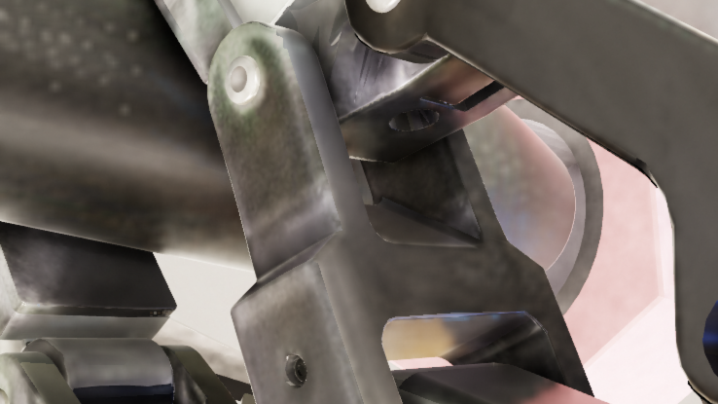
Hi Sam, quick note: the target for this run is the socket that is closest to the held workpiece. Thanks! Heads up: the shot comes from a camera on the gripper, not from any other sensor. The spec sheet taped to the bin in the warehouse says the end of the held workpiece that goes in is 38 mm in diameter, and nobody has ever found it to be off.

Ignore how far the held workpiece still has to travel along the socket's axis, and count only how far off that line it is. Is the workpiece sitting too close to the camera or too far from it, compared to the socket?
Too close

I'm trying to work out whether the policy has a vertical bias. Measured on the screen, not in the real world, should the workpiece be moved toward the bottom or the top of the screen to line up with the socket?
Bottom
